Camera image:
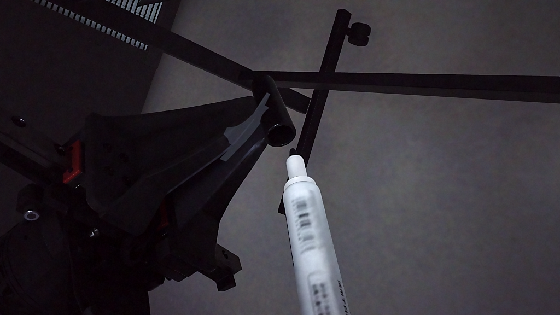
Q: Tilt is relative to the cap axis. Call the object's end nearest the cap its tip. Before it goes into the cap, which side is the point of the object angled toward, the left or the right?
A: It's angled toward the right.
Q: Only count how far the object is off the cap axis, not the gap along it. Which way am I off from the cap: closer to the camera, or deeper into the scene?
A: Deeper into the scene.
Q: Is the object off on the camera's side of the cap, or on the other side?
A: the other side
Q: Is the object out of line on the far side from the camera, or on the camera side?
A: On the far side from the camera, 2.8 mm.
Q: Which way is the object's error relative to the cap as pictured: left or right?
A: Right
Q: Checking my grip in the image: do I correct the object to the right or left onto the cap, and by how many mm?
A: Left, 2.7 mm
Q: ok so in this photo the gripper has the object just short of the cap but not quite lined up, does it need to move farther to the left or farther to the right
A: farther to the left
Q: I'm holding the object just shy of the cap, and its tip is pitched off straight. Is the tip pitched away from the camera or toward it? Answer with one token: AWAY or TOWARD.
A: AWAY
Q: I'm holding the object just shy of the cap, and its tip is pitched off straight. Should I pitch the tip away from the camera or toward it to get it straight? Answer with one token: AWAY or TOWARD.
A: TOWARD
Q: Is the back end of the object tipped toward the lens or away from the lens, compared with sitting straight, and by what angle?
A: Toward the lens, 6°
